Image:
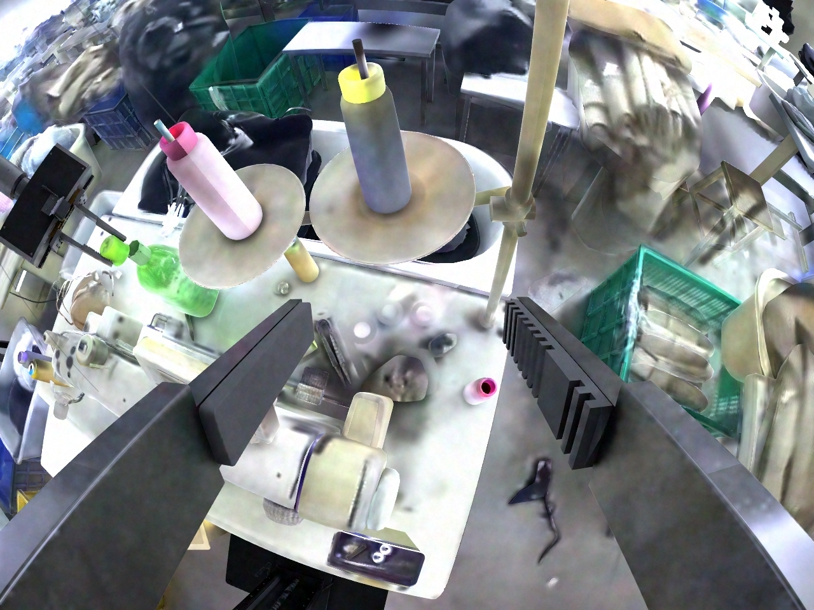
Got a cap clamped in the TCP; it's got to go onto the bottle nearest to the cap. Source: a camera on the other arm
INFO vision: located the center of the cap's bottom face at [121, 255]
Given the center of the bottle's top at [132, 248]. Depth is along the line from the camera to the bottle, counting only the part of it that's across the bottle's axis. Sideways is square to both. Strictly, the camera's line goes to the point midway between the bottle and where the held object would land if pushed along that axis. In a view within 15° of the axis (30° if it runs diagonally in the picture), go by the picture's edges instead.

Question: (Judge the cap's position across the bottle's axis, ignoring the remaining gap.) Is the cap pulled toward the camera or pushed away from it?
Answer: pushed
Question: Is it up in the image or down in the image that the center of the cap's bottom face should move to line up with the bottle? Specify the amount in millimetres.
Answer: up, 18.4 mm
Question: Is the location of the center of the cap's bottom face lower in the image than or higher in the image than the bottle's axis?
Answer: lower
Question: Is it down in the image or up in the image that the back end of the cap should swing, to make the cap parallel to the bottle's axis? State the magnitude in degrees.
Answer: down, 3.3 deg
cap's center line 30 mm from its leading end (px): [109, 244]
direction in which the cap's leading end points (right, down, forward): [0.03, 0.39, 0.92]
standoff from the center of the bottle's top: 3.9 mm
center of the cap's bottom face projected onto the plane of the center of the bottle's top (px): [123, 256]
